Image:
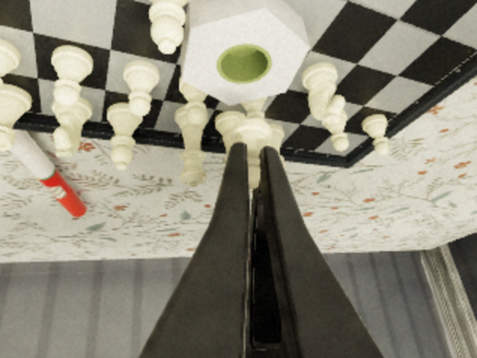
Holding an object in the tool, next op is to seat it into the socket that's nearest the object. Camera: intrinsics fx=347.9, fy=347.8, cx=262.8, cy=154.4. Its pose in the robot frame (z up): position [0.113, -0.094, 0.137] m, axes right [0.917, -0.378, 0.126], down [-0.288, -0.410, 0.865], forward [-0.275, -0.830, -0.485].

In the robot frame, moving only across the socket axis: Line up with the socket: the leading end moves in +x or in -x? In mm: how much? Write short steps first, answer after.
Move right ≈ 0.7 mm, along [0.94, -0.34, 0.00]
Move away from the camera ≈ -4.1 mm, along [-0.34, -0.94, 0.00]
x: 0.7 × 0.94 + -4.1 × -0.34 = 2.1 mm
=> +x, 2.1 mm

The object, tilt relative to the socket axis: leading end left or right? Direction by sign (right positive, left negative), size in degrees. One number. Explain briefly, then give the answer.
Leading end at (251, 131)
20 mm back along its center line: (251, 177)
If it were straight, that would be at (257, 180)
The difference has a component of 6.2 px left
At about 2.97 px/mm, that's 6.2 / 2.97 = 2.1 mm
Its back end leans asin(2.1 / 20) = 6° that way, so its leading end points right
=> +6

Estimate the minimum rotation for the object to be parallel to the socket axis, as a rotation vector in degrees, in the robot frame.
[10, 3, 0]

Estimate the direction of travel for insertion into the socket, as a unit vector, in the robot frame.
[0.00, 0.00, -1.00]

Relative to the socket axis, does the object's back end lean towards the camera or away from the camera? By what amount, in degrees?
Towards, 8°

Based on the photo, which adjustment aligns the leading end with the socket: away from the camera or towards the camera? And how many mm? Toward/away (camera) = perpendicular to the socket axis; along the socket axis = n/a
Towards, 4.1 mm

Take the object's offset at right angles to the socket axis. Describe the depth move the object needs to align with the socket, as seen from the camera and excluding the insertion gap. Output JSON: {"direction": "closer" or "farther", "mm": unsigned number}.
{"direction": "closer", "mm": 4.1}

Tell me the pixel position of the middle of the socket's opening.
(244, 65)

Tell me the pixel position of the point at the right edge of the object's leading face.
(271, 130)

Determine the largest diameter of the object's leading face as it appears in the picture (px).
41 px

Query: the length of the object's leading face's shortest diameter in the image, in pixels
27 px

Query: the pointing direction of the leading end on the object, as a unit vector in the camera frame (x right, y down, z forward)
[-0.01, -0.80, 0.60]

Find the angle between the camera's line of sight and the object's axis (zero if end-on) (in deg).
49°

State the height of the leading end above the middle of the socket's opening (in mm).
29.0 mm

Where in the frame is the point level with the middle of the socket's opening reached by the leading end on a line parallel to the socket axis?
(243, 72)
